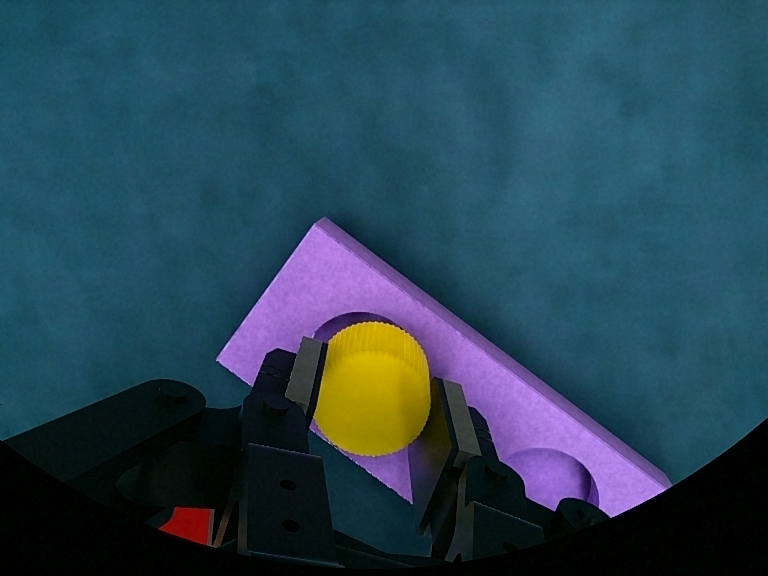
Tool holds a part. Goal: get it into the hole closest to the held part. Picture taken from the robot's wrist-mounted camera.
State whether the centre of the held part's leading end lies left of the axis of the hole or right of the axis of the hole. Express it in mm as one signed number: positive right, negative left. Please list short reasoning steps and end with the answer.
Leading end at (373, 372), hole at (361, 369)
Gap along the axis ≈ 3.1 mm
Pushed straight in, it lands at (374, 368)
Its miss has a component of 11.7 px right
Scale that way ≈ 3.7 px/mm
Offset = 11.7 / 3.7 = 3.2 mm
Final answer: 3.2

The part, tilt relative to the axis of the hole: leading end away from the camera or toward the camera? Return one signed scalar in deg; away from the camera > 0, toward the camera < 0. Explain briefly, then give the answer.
If it were straight, the part would be seen about 20° from end-on
It's seen about 27° from end-on
Its back end leans 27 - 20 = 7° away from the camera, so its leading end points toward the camera
Final answer: -7

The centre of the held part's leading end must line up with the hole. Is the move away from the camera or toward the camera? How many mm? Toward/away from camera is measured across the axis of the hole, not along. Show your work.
Leading end at (373, 372), hole at (361, 369)
Gap along the axis ≈ 3.1 mm
Pushed straight in, it lands at (374, 368)
Its miss has a component of 5.6 px toward the camera
Scale that way ≈ 3.5 px/mm
Offset = 5.6 / 3.5 = 1.6 mm
Final answer: away, 1.6 mm

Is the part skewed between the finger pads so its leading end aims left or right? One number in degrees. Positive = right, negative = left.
1
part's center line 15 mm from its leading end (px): (371, 399)
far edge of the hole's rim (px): (343, 422)
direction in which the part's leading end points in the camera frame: [0.02, -0.34, 0.94]
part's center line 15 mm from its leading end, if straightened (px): (366, 392)
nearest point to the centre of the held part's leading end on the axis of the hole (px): (359, 373)
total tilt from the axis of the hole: 9°
